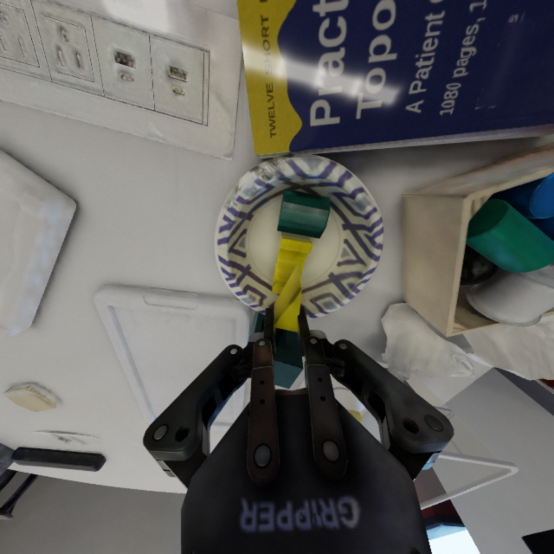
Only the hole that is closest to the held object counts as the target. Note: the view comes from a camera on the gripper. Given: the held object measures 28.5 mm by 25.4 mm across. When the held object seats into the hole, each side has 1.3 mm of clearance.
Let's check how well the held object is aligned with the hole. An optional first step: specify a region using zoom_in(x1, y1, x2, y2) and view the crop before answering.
zoom_in(220, 240, 370, 390)
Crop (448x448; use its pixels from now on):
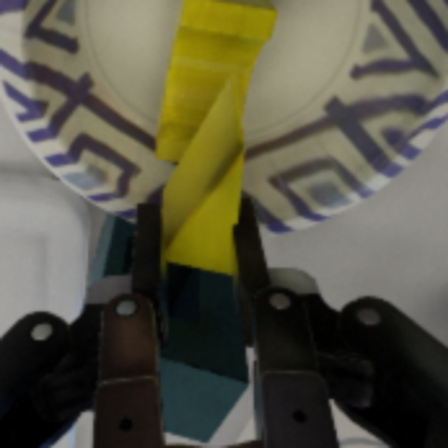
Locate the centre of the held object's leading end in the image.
[195, 230]
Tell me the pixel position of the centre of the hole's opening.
[161, 277]
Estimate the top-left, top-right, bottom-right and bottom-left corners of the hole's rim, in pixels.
[128, 235], [198, 258], [199, 326], [117, 300]
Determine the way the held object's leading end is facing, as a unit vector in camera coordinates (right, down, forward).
[-0.35, 0.68, 0.65]
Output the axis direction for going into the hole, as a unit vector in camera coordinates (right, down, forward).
[-0.36, 0.83, 0.42]
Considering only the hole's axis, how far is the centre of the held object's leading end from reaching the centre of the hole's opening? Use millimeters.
18.3 mm
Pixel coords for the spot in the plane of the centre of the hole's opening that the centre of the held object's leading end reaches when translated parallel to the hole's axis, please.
[176, 267]
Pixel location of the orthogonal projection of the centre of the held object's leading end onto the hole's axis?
[181, 239]
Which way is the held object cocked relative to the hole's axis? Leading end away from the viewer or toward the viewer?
away
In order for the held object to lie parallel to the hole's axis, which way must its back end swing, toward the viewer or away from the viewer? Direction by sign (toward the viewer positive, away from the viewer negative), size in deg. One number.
-15
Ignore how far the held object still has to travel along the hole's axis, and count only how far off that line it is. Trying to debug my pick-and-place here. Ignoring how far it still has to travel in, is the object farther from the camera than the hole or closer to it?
Farther
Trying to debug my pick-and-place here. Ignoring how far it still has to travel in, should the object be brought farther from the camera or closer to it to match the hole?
Closer
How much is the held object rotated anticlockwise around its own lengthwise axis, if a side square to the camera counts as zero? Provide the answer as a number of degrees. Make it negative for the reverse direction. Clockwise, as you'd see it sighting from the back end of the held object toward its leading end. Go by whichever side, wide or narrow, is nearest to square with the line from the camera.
+31
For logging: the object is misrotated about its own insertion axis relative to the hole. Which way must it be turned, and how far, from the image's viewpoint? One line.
clockwise 7 degrees
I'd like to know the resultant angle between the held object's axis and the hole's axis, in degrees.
16
